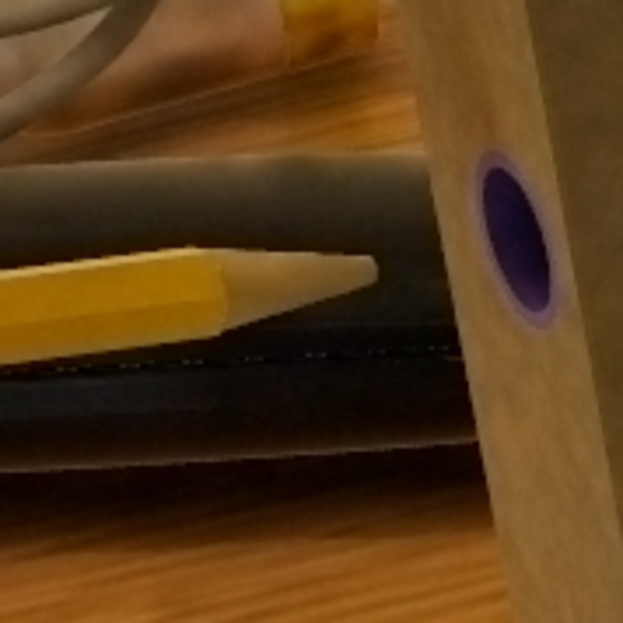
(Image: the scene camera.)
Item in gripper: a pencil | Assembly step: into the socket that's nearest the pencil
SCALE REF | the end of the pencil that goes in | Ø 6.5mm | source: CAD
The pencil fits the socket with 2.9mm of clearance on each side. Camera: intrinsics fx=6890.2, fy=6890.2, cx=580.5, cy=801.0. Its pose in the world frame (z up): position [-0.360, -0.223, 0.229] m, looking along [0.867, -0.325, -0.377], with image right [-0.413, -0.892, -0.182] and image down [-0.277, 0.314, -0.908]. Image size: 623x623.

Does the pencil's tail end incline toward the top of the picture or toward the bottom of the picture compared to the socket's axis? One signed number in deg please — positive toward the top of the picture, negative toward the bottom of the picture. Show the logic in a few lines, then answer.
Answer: Leading end at (372, 269)
20 mm back along its center line: (144, 299)
If it were straight, that would be at (142, 343)
The difference has a component of 41.6 px toward the top of the picture
At about 12.8 px/mm, that's 41.6 / 12.8 = 3.2 mm
Its tail end leans asin(3.2 / 20) = 9° that way, so its leading end points toward the bottom of the picture
Answer: 9

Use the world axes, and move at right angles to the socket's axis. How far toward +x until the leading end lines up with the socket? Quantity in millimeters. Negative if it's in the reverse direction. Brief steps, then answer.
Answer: Move toward the bottom of the picture ≈ 1.2 mm, along [-0.32, 0.00, -0.95]
Move away from the viewer ≈ 1.4 mm, along [0.95, 0.00, -0.32]
x: 1.2 × -0.32 + 1.4 × 0.95 = 0.9 mm
Answer: 0.9

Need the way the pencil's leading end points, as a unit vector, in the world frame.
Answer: [0.07, -0.98, -0.20]

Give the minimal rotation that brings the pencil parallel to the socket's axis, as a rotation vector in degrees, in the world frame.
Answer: [-11, 0, -4]

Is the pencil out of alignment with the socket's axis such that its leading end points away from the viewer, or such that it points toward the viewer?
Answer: Away

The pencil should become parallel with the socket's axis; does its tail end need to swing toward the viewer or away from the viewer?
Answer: Away

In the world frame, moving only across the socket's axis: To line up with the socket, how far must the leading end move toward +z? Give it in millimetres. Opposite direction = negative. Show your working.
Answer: Move toward the bottom of the picture ≈ 1.2 mm, along [-0.32, 0.00, -0.95]
Move away from the viewer ≈ 1.4 mm, along [0.95, 0.00, -0.32]
z: 1.2 × -0.95 + 1.4 × -0.32 = -1.6 mm
Answer: -1.6

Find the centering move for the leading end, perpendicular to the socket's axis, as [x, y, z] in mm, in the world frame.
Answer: [0.9, 0.0, -1.6]

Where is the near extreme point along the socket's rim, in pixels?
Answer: (541, 231)

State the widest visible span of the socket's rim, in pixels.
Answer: 154

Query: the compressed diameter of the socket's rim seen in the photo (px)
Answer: 52

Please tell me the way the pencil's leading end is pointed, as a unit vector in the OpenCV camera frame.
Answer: [0.88, -0.15, 0.45]

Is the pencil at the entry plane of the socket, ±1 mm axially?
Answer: No

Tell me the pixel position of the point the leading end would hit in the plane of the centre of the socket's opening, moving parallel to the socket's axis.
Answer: (517, 223)
